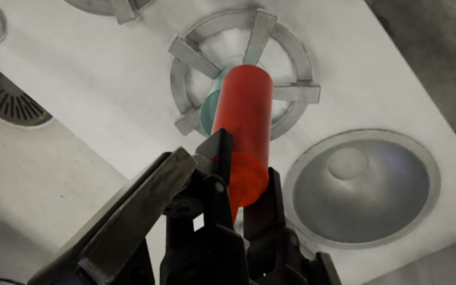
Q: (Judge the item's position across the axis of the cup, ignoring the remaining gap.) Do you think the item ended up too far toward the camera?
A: Yes

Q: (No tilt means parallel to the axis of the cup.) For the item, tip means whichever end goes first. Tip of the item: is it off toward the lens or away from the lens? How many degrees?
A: Toward the lens, 13°

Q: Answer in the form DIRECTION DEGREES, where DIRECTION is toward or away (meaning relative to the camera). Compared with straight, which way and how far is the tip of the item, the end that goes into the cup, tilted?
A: toward 13

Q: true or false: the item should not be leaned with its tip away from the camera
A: false

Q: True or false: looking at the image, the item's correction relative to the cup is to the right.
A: False

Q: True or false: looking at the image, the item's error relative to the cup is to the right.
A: True
